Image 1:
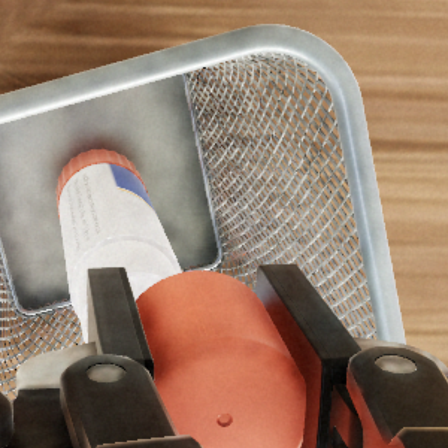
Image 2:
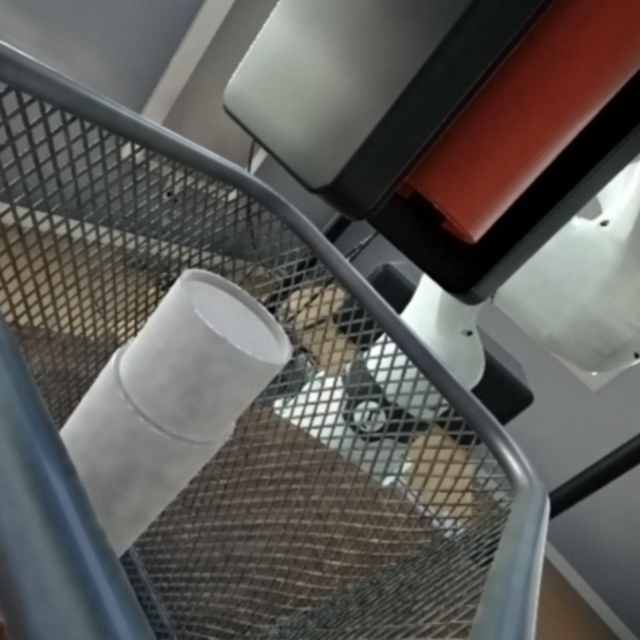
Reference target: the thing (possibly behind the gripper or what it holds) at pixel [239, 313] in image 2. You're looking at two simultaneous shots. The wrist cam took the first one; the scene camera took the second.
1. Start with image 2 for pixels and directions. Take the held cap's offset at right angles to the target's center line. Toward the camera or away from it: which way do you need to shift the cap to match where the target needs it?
Away
